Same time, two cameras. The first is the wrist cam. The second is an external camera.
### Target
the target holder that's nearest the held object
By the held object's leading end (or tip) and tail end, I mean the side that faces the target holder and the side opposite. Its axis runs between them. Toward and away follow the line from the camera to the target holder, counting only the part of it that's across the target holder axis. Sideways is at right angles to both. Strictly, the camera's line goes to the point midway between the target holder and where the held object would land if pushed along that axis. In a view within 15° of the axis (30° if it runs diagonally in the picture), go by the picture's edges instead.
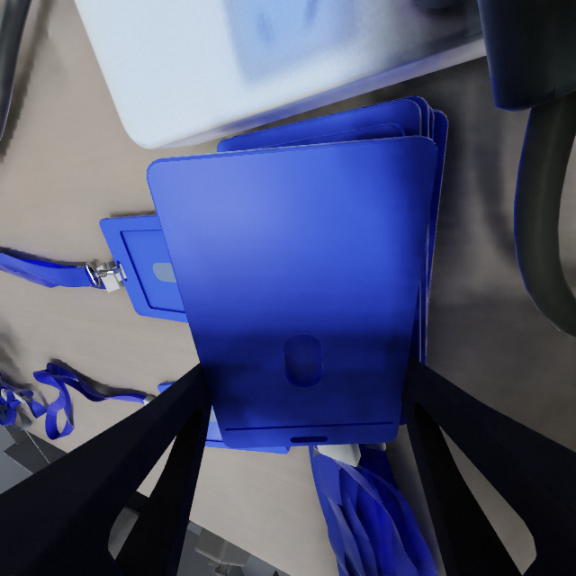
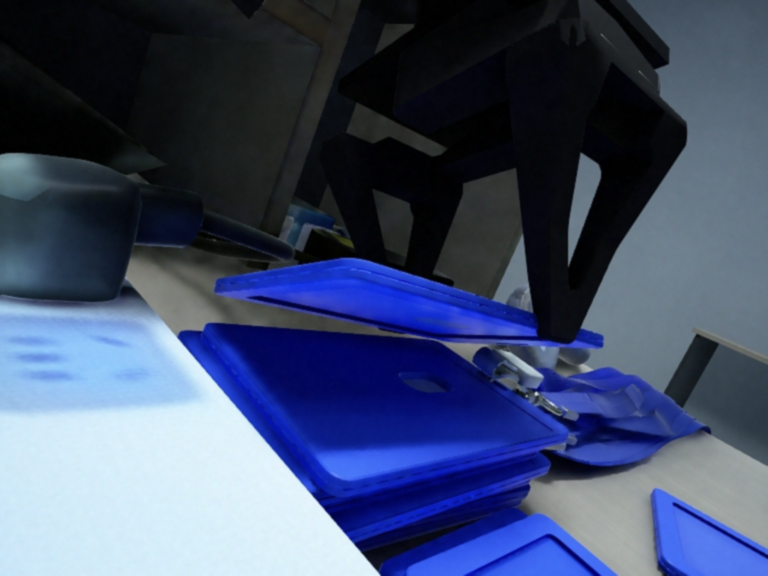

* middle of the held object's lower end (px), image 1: [301, 329]
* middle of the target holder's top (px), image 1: [309, 300]
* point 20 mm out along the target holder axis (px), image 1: [285, 329]
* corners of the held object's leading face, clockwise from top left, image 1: [147, 158], [434, 133], [394, 433], [226, 439]
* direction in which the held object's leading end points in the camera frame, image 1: [0.01, -0.50, 0.87]
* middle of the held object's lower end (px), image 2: [420, 323]
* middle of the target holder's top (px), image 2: [407, 382]
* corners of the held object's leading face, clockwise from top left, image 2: [208, 293], [350, 277], [608, 349], [450, 342]
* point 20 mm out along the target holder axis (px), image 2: [432, 325]
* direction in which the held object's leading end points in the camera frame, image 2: [-0.12, 0.98, -0.17]
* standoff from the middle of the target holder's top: 18.5 mm
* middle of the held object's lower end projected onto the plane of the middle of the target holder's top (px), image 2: [398, 374]
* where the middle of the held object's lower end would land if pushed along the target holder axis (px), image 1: [322, 302]
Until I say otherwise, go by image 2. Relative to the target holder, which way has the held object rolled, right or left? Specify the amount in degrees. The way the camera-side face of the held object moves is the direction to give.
left, 7°
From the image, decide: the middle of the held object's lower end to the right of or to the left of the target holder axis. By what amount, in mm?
left, 3.7 mm
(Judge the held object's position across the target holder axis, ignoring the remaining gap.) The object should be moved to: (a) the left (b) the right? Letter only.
b
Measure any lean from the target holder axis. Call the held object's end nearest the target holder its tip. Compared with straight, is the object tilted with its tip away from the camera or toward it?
It's tilted with its tip toward the camera.
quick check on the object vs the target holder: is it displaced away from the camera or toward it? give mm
away from the camera, 3.3 mm
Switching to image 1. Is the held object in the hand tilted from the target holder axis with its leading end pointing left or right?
left
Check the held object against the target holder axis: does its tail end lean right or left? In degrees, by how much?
right, 23°
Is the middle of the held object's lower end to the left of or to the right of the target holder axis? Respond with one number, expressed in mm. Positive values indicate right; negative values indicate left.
4.0
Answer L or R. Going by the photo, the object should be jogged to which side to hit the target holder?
L
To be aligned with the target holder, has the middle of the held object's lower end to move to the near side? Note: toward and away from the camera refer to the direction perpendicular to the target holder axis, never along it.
no
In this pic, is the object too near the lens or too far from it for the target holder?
Too near
